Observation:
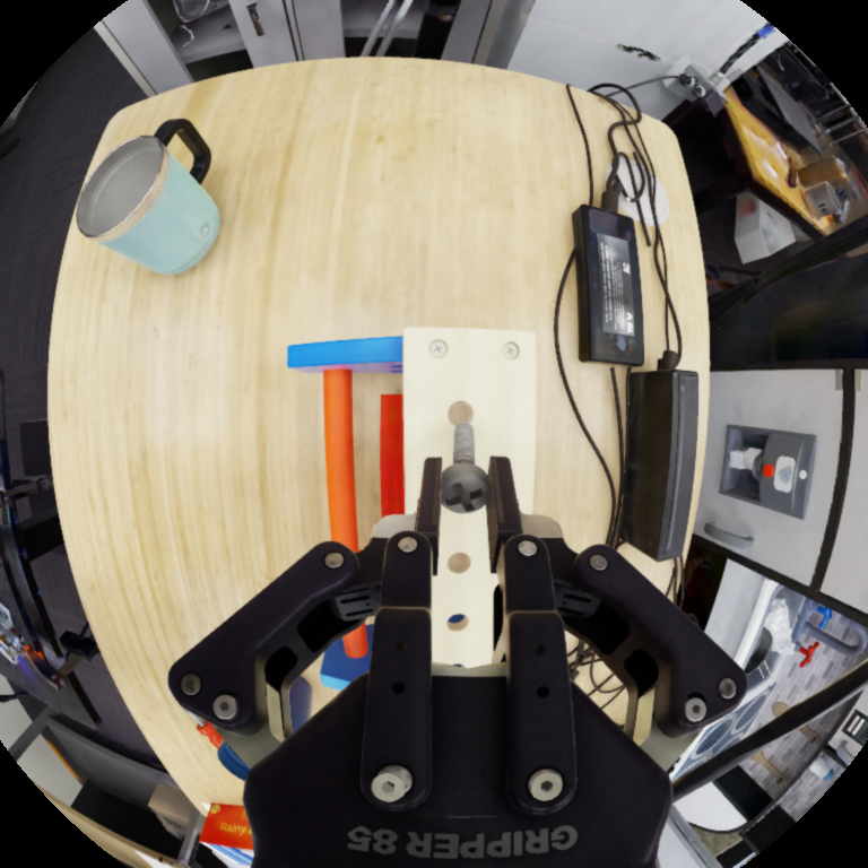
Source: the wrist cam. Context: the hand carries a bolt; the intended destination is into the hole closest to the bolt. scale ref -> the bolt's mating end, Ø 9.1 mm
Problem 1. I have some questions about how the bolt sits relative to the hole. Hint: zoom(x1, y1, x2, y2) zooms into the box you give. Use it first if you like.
zoom(430, 380, 550, 500)
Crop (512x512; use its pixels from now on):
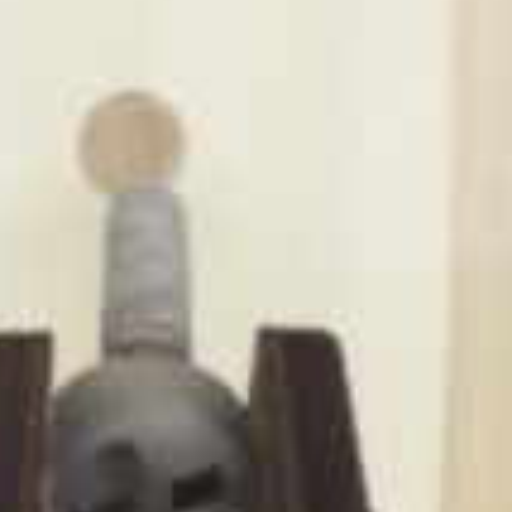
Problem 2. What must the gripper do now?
Swing the bolt's back end 10° right and 26° up in the image, pivoting on its leading end. Move the bolt 5.4 mm up in the image. Then guide it straight in.
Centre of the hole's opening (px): [132, 145]
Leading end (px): [147, 198]
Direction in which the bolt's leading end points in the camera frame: [0.07, -0.53, 0.84]
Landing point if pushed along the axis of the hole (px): [132, 192]
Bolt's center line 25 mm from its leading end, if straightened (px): [198, 220]
